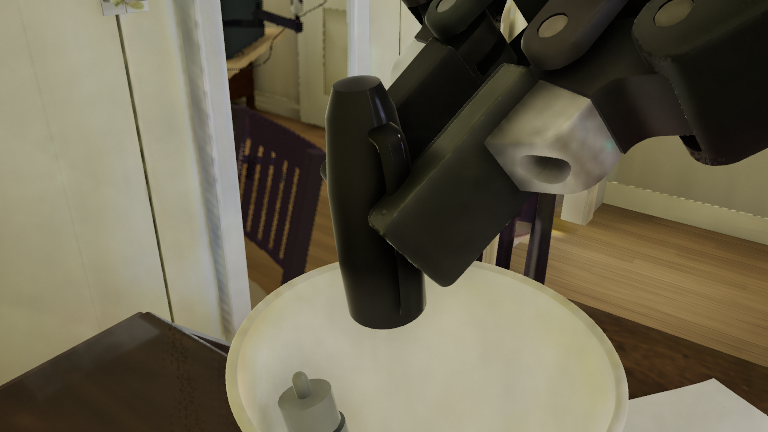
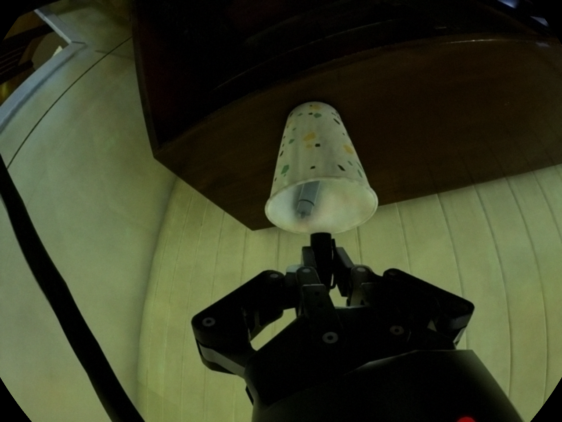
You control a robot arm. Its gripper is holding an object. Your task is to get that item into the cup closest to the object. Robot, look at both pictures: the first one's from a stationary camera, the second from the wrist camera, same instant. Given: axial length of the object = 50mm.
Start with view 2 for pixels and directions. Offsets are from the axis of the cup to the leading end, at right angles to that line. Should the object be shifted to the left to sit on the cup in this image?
No

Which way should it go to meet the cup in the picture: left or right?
Right

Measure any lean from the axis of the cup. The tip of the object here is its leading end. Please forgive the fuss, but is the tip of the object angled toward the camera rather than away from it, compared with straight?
Yes

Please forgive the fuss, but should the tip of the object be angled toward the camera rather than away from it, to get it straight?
No

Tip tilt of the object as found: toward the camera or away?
As found, the tip is tilted 8.2° toward the camera.

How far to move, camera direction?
9.4 mm toward the camera.

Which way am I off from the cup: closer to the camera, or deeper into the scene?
Deeper into the scene.

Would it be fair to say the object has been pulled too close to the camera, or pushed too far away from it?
pushed
